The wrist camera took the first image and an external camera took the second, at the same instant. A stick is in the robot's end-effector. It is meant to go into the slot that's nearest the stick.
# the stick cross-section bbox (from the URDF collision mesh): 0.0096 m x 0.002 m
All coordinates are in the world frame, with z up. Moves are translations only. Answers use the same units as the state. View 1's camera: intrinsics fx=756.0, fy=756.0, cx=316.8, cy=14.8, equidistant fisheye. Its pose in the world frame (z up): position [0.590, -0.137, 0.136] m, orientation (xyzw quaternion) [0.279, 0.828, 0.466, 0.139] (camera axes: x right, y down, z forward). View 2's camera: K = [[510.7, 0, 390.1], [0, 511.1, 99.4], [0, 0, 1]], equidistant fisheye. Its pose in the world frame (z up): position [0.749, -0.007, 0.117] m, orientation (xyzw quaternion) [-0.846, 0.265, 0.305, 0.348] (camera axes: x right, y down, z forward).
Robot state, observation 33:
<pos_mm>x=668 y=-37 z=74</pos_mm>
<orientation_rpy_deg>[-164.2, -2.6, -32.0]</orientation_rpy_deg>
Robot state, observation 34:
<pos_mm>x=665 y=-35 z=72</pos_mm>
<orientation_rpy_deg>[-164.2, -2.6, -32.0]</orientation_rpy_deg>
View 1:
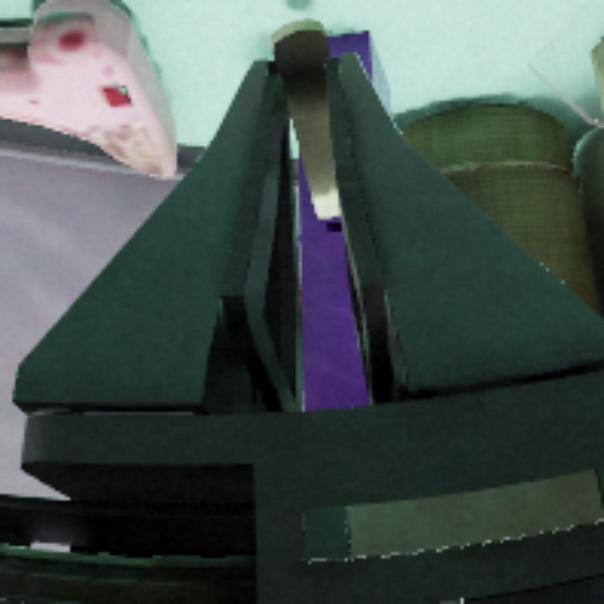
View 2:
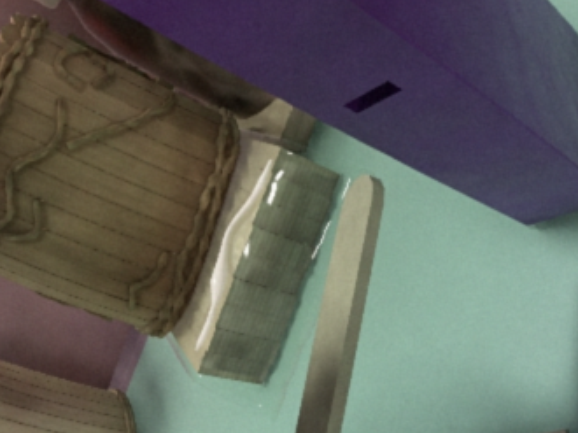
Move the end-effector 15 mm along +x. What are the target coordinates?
x=680 y=-35 z=72
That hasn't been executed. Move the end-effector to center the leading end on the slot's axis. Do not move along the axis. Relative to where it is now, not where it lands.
x=0 y=0 z=0
